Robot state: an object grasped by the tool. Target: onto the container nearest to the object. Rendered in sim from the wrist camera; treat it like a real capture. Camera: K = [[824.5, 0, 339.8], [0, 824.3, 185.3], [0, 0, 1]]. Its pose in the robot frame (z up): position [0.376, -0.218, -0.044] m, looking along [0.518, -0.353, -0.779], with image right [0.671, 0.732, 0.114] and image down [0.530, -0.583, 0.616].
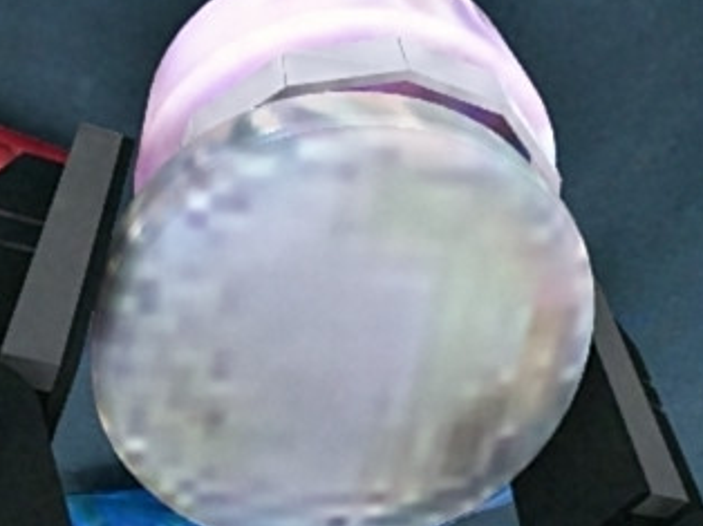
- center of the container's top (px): (363, 247)
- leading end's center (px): (340, 317)
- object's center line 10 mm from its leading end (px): (353, 365)
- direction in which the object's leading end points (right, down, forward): [-0.15, -0.40, 0.90]
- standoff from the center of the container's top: 9.4 mm
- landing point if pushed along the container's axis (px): (332, 266)
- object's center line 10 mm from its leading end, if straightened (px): (350, 381)

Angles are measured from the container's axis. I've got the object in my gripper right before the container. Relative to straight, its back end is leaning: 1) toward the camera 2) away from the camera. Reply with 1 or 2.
1

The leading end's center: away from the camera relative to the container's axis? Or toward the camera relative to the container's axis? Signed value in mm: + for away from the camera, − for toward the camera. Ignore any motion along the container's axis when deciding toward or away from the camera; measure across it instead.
2.4

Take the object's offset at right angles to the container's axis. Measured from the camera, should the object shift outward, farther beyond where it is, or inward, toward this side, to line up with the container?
Inward

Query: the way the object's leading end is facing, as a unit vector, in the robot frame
[0.15, -0.20, -0.97]

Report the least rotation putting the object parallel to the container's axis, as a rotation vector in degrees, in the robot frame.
[11, 9, 0]

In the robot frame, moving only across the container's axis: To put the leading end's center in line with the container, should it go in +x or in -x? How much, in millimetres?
+x, 0.6 mm

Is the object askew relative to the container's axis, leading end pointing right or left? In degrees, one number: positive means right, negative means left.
-4

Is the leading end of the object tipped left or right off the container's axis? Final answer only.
left

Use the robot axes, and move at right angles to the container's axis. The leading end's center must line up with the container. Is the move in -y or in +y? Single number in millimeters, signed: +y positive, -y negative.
5.1
